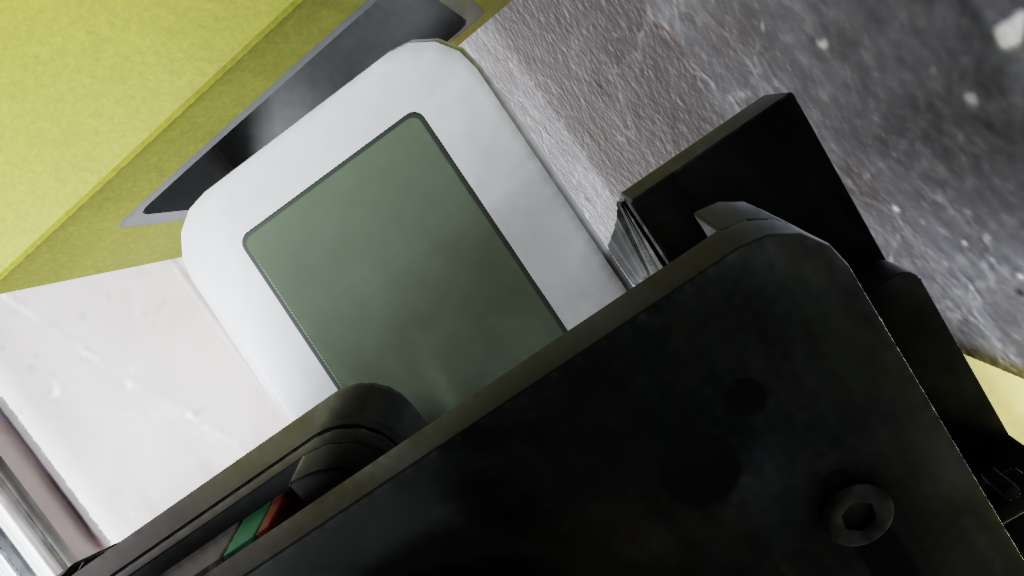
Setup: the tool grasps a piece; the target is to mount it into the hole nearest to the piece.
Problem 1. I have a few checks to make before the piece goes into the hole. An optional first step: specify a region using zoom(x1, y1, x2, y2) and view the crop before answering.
zoom(70, 0, 640, 570)
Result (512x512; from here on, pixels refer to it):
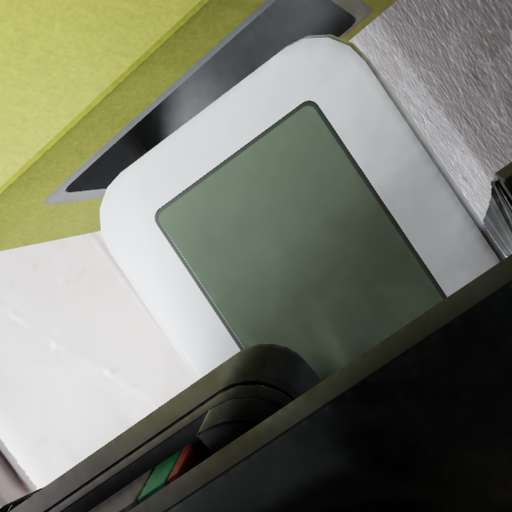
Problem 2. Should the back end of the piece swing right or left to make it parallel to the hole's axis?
right
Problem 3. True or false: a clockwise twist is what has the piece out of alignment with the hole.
True
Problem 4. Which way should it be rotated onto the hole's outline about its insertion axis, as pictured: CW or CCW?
CCW
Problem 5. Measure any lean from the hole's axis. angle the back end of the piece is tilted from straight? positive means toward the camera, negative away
+2°
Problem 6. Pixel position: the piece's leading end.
[235, 122]
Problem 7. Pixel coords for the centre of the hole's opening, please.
[220, 100]
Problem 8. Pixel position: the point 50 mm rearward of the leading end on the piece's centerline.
[344, 284]
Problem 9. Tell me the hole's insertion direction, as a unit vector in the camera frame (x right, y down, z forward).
[-0.58, -0.81, -0.02]
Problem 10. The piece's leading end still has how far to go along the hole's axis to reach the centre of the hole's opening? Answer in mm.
6.5 mm
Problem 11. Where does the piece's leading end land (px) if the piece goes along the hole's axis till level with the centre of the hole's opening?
[220, 101]
